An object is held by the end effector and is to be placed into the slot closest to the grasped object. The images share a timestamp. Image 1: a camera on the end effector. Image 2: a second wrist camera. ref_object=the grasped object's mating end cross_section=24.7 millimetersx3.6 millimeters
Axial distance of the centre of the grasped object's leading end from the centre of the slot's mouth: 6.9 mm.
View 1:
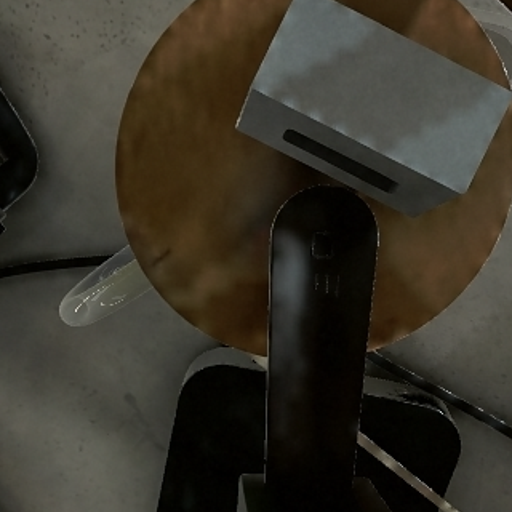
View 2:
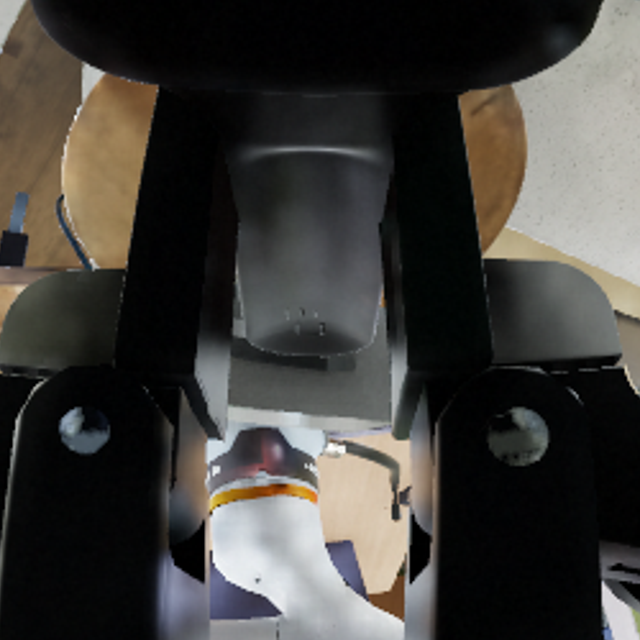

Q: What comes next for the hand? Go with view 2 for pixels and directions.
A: Swing the object's back end 13 deg toward the bottom of the picture and 19 deg further from the camera, pivoting on its leading end. Then slide it straight in.
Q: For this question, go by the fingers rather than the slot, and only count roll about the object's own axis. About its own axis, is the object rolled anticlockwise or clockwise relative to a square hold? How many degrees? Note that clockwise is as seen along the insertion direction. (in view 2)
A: Clockwise, 1 deg
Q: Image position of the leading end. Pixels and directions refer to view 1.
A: [327, 186]
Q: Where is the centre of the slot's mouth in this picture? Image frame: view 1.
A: [341, 161]
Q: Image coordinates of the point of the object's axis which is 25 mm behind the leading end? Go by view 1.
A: [320, 295]
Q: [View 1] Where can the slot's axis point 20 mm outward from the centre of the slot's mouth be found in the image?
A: [303, 239]
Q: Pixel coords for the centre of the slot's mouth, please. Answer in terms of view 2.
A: [294, 347]
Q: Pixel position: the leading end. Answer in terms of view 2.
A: [309, 348]
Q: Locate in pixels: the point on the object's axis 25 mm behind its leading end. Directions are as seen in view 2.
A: [310, 315]
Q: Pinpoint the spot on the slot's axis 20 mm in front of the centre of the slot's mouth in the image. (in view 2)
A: [334, 329]
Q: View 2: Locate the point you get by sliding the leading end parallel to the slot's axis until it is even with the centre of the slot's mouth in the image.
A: [296, 354]
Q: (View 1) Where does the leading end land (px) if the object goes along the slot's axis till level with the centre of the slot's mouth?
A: [341, 159]
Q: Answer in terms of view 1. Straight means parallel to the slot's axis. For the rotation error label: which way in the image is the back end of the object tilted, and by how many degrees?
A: Right, 22°
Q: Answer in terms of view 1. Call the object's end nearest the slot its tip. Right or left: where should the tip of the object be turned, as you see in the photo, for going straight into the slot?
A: right
